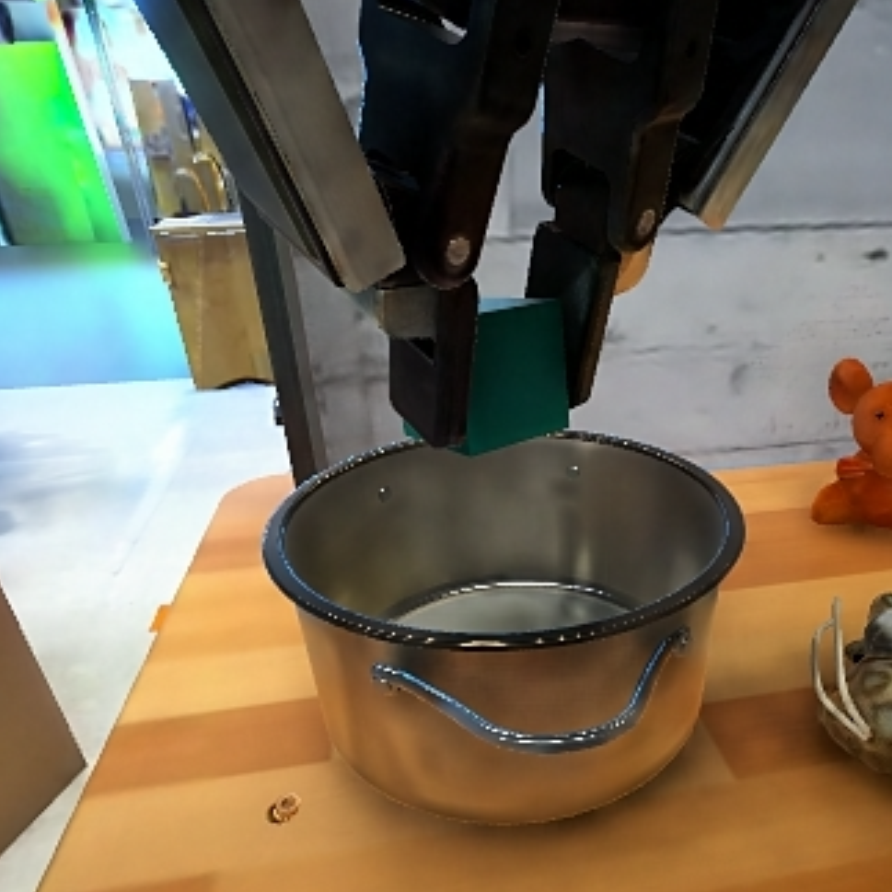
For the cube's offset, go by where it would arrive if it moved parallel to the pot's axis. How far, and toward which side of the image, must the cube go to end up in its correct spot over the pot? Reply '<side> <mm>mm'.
right 4.2mm

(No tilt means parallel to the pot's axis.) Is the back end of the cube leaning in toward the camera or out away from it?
away

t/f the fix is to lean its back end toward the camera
true

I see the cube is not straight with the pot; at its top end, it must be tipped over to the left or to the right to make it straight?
It must be tipped to the right.

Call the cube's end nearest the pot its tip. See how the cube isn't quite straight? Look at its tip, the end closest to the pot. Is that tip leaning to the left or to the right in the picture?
Right

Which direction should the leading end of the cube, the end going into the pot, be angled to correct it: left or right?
left

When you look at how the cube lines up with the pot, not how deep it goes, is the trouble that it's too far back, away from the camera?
No

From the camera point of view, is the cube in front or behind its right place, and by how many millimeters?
In front, 13.8 mm
